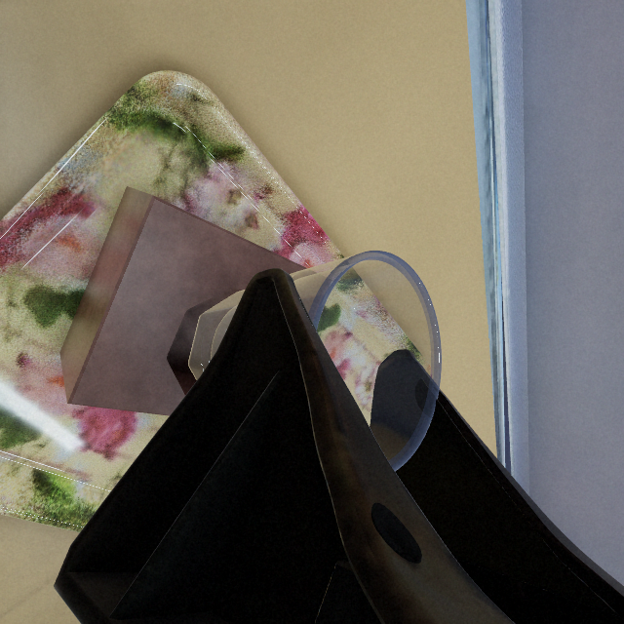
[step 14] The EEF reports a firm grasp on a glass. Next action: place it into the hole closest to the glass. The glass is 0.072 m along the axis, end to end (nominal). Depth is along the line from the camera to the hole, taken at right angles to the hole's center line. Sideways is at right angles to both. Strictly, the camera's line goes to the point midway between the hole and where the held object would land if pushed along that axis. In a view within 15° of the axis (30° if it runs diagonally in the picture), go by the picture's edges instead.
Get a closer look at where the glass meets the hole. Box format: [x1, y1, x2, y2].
[20, 230, 390, 600]
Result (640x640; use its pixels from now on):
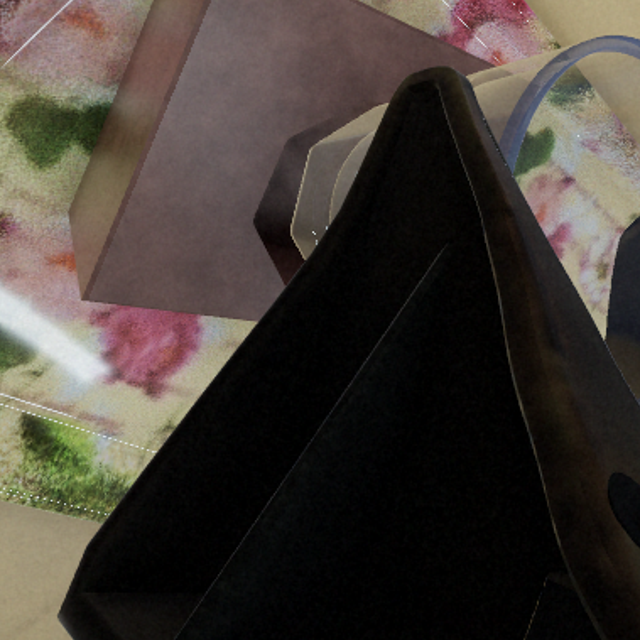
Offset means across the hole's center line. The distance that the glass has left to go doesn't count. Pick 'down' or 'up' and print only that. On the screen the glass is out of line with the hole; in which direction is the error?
up
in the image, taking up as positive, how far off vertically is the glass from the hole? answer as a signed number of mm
+1.8 mm
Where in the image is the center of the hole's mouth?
(364,205)
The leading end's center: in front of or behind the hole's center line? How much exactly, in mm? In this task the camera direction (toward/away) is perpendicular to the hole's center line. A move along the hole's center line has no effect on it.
5.2 mm in front
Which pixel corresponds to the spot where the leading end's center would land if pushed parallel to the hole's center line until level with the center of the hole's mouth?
(357,188)
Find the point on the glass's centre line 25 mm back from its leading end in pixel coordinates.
(450,215)
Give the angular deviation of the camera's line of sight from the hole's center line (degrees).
33
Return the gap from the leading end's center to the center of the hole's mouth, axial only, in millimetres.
15.3
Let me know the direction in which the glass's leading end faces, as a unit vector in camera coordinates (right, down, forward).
[-0.70, 0.03, 0.71]
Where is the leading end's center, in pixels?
(382,211)
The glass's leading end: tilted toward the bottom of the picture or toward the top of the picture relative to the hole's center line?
Down
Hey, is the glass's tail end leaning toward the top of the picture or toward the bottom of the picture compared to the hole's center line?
Up
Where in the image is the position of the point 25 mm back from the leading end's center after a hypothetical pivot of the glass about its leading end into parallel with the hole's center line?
(431,257)
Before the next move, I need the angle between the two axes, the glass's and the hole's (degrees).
22
